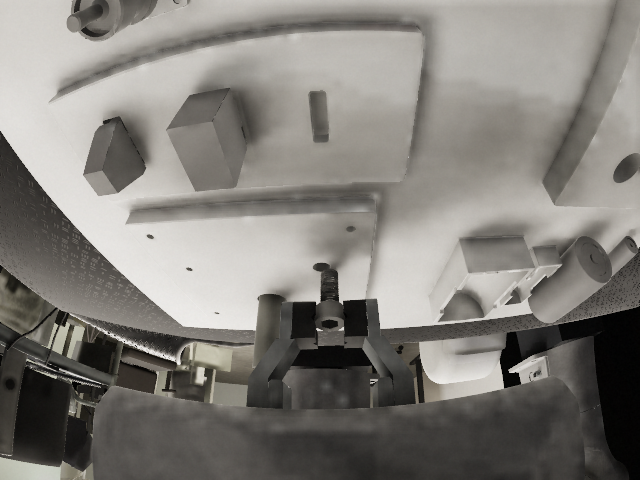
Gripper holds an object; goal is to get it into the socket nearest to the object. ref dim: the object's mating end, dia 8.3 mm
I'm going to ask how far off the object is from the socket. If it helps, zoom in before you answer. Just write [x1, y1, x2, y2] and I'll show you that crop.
[280, 230, 390, 340]
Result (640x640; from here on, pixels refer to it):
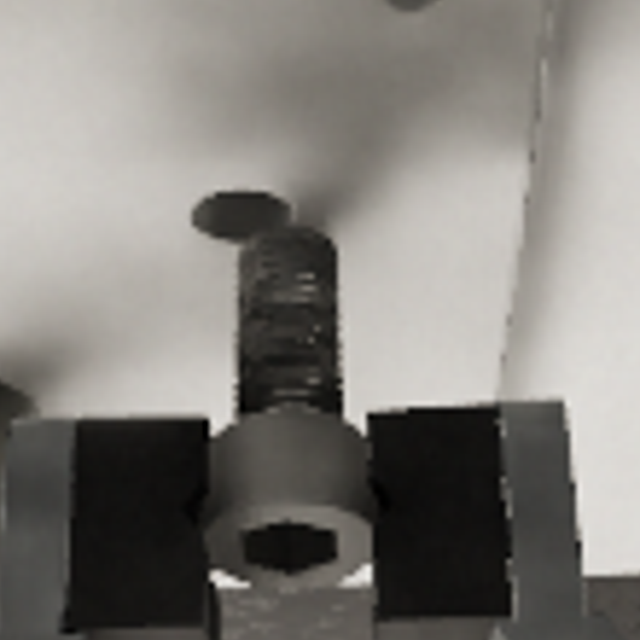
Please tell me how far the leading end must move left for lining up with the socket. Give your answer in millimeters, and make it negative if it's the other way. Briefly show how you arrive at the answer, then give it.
Leading end at [287, 253], socket at [242, 217]
Gap along the axis ≈ 2.4 mm
Pushed straight in, it lands at [287, 228]
Its miss has a component of 44.4 px right
Scale that way ≈ 12.19 px/mm
Offset = 44.4 / 12.19 = 3.6 mm
Answer: 3.6
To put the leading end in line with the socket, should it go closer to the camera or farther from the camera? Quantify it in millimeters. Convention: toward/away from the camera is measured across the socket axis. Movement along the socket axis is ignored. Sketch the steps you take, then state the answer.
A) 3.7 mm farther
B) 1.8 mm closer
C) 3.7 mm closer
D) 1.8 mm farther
Leading end at [287, 253], socket at [242, 217]
Gap along the axis ≈ 2.4 mm
Pushed straight in, it lands at [287, 228]
Its miss has a component of 11.0 px farther from the camera
Scale that way ≈ 6.1 px/mm
Offset = 11.0 / 6.1 = 1.8 mm
Answer: B
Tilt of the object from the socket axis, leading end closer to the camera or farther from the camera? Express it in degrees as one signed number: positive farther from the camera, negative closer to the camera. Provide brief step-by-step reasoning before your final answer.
If it were straight, the object would be seen about 61° from end-on
It's seen about 49° from end-on
Its tail end leans 61 - 49 = 12° closer to the camera, so its leading end points farther from the camera
Answer: 12
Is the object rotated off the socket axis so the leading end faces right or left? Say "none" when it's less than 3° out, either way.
none
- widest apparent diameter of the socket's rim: 103 px
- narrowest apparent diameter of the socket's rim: 52 px
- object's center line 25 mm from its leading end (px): [289, 510]
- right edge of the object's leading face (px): [338, 253]
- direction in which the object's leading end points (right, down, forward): [0.01, -0.67, 0.74]
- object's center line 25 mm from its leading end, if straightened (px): [288, 542]
